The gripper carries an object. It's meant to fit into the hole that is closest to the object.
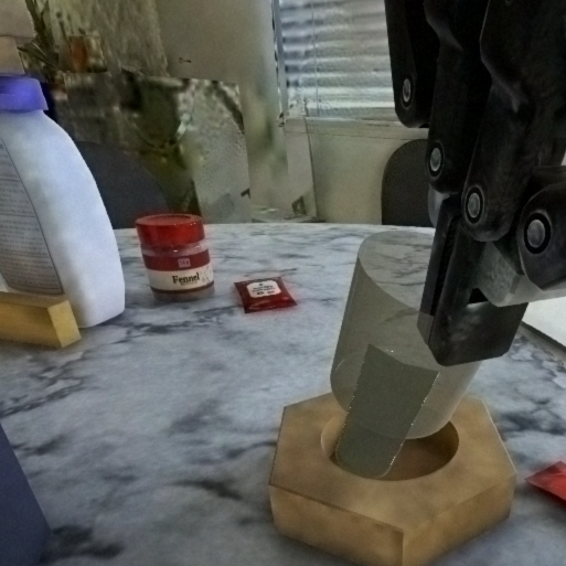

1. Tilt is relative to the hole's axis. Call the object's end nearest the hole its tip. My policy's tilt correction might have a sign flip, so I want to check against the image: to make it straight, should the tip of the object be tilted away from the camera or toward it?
The tip should be tilted toward the camera.
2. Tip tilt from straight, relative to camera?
13° away from the camera.
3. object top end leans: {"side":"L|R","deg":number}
{"side":"R","deg":15}
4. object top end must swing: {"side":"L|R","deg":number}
{"side":"L","deg":15}
